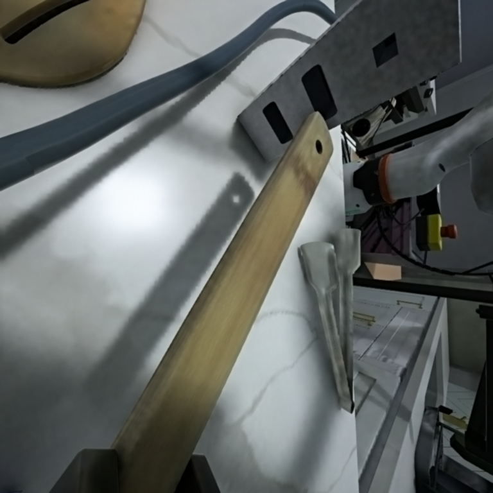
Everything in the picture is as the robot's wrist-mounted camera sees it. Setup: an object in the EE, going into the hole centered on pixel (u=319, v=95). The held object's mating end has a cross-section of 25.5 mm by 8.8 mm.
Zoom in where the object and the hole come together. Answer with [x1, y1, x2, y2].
[180, 0, 460, 280]
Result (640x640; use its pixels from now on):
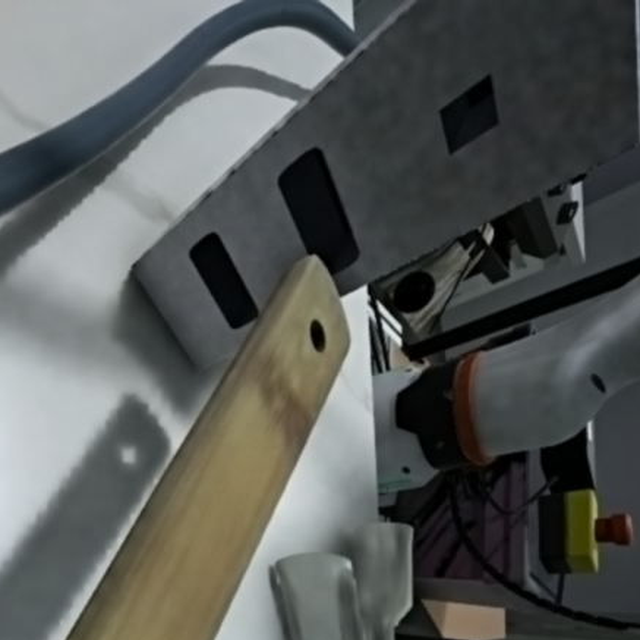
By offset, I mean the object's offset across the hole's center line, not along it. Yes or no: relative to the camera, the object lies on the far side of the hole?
Yes
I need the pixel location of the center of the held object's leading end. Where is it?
[323, 299]
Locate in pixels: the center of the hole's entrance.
[319, 219]
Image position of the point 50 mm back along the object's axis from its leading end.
[254, 427]
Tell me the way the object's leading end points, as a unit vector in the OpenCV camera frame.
[0.45, -0.79, 0.41]
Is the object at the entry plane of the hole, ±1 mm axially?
No
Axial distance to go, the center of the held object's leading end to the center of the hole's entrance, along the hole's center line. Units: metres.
0.0192 m
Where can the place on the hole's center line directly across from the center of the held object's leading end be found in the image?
[296, 255]
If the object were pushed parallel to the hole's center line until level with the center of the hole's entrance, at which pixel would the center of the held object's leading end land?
[343, 261]
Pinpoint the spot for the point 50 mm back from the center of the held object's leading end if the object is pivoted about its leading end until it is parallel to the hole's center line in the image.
[253, 427]
